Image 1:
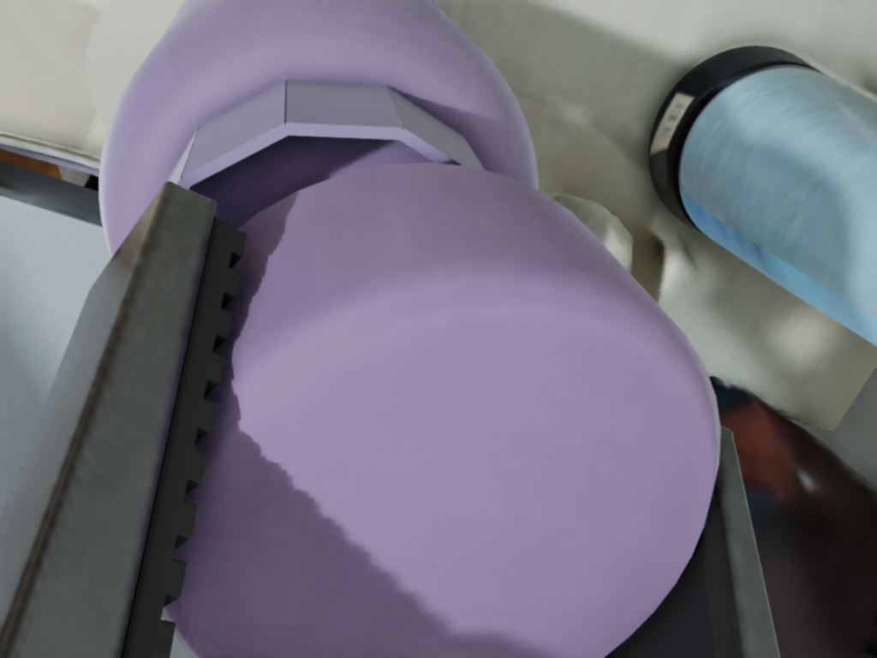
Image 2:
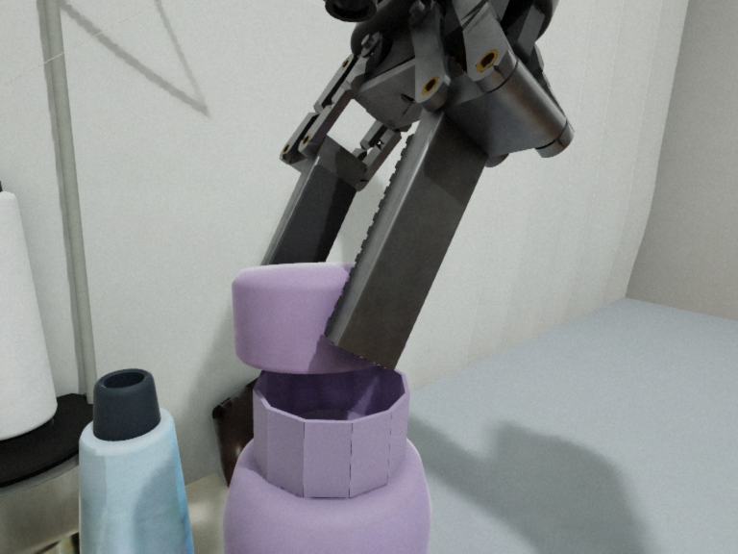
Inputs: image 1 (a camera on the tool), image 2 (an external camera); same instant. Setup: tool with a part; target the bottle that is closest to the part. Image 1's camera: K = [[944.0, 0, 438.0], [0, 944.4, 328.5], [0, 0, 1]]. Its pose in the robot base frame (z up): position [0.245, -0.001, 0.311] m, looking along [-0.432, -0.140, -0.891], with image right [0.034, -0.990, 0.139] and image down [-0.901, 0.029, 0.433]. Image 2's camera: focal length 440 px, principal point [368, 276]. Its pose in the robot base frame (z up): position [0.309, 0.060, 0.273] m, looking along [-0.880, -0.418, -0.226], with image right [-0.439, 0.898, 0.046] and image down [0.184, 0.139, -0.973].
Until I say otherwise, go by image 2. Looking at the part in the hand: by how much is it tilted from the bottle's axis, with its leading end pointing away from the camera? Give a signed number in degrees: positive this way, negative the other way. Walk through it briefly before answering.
If it were straight, the part would be seen about 68° from end-on
It's seen about 75° from end-on
Its back end leans 75 - 68 = 7° farther from the camera, so its leading end points closer to the camera
Answer: -7
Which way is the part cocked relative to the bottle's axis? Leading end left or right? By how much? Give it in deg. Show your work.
Leading end at [322, 347]
20 mm back along its center line: [321, 288]
If it were straight, that would be at [324, 289]
The difference has a component of 3.2 px left
At about 3.09 px/mm, that's 3.2 / 3.09 = 1.0 mm
Its back end leans asin(1.0 / 20) = 3° that way, so its leading end points right
Answer: 3° right
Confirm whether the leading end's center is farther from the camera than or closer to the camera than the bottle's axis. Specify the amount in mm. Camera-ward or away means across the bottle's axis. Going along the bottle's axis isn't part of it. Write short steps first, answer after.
Image 2: leading end at [322, 347], bottle at [333, 381]
Image 1: leading end at [400, 388], bottle at [337, 324]
Let g be the gap along the axis, d the offset away from image 2's camera, and s the offset to the right in image 2
s ≈ -3.6 mm
In image 2 it looks 10.8 mm out along the axis: 0.89 g + 0.45 d + 0.01 s = 10.8
In image 1 it looks 8.0 mm out along the axis: 0.43 g + 0.81 d + 0.4 s = 8.0
Solving: g = 8.6 mm, d = 7.1 mm
Answer: 7.1 mm farther
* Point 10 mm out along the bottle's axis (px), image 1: [341, 363]
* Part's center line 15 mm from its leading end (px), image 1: [430, 469]
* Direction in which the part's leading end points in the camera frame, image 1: [-0.24, -0.50, 0.83]
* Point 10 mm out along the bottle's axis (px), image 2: [333, 352]
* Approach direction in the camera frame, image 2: [-0.05, 0.97, 0.23]
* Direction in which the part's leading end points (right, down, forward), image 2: [0.02, 0.99, 0.10]
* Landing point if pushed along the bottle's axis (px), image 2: [322, 371]
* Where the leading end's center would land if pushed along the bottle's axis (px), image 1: [392, 353]
